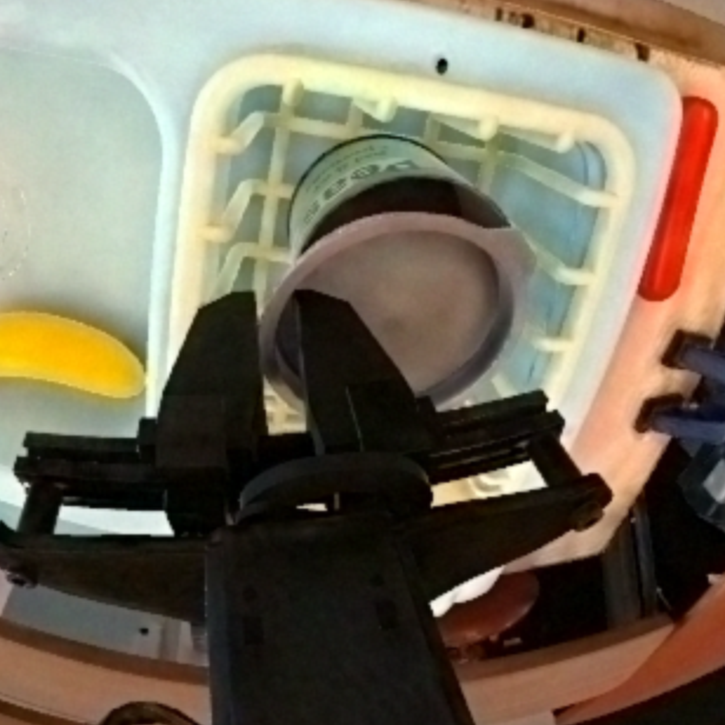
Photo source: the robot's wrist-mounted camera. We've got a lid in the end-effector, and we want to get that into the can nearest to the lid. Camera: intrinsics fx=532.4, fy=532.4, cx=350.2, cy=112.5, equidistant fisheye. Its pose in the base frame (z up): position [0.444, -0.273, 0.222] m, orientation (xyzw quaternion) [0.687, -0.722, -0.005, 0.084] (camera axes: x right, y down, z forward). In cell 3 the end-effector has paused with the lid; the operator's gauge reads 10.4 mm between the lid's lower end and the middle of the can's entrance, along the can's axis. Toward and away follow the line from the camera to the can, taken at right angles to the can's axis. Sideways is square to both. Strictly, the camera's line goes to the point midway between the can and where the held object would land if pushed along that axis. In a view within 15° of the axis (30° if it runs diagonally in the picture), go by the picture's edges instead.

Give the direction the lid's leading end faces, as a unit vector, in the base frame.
[0.14, 0.05, -0.99]

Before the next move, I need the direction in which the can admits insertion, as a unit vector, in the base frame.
[0.00, 0.00, -1.00]

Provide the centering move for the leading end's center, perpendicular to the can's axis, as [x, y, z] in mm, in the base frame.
[2.0, -7.7, 0.0]

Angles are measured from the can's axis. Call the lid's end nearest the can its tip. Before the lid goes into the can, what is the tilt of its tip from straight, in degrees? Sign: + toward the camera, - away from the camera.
+8.4°

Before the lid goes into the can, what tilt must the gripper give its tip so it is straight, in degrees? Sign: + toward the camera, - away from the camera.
-8.4°

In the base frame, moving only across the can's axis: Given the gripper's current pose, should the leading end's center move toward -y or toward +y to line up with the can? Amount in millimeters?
8 mm -y
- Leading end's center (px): (390, 315)
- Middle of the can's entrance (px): (411, 287)
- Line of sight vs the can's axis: 28.9°
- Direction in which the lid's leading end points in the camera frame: [-0.17, -0.25, 0.95]
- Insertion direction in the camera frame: [-0.11, -0.12, 0.99]
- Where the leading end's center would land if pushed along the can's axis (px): (382, 296)
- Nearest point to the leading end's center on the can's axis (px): (420, 304)
